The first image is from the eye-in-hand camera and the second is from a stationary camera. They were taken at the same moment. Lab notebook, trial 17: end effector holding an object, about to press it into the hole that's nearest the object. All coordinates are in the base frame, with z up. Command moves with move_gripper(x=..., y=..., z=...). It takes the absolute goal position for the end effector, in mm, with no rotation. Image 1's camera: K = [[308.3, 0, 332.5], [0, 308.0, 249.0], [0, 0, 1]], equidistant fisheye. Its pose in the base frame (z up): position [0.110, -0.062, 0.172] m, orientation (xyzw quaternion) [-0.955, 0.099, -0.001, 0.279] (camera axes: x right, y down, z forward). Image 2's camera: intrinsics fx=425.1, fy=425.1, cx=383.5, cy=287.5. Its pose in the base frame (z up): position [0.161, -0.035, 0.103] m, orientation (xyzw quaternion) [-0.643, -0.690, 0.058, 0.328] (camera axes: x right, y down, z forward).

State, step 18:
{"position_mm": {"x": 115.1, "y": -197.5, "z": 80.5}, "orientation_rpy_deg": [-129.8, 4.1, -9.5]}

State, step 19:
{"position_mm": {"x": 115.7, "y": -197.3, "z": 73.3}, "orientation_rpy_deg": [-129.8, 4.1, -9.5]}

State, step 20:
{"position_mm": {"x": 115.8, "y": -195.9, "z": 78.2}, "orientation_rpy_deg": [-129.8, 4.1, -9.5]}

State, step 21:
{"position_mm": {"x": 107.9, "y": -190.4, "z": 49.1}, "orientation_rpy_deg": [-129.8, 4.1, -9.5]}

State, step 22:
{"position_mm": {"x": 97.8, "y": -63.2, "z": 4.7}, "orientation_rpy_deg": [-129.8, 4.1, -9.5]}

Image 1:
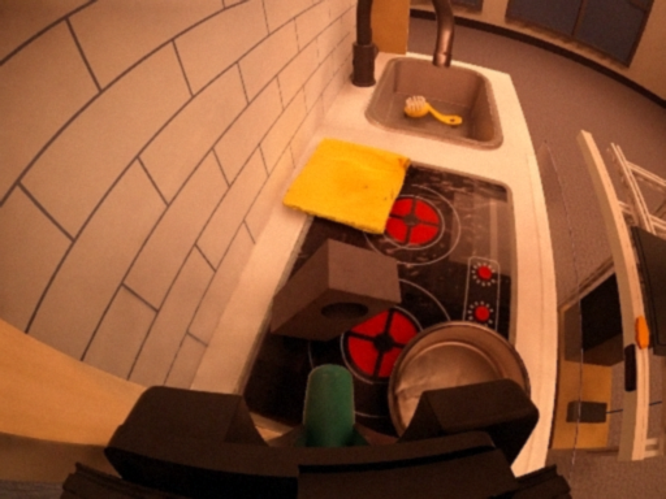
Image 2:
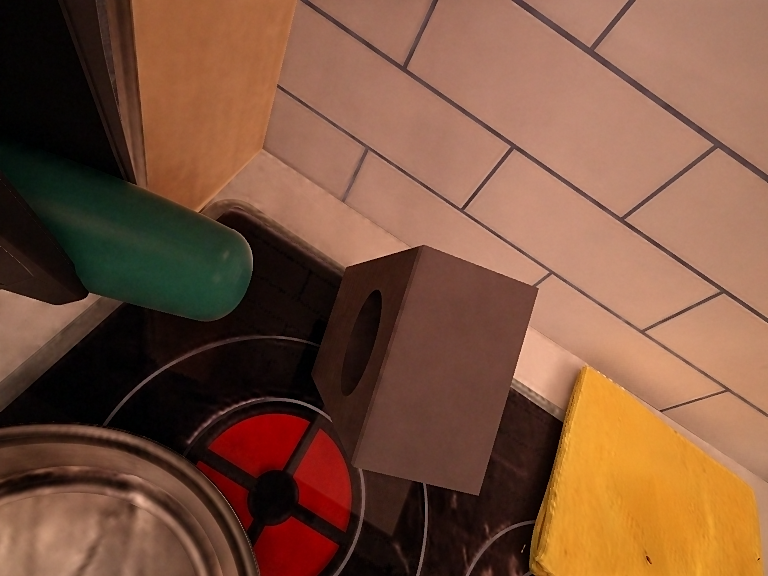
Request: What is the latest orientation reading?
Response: [-129.8, 4.1, -9.5]
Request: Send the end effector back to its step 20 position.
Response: move_gripper(x=115.8, y=-195.9, z=78.2)
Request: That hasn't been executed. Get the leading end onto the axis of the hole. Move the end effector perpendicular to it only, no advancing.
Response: move_gripper(x=106.0, y=-64.7, z=9.6)
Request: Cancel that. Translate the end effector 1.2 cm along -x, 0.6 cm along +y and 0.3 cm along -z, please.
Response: move_gripper(x=85.8, y=-57.2, z=1.7)
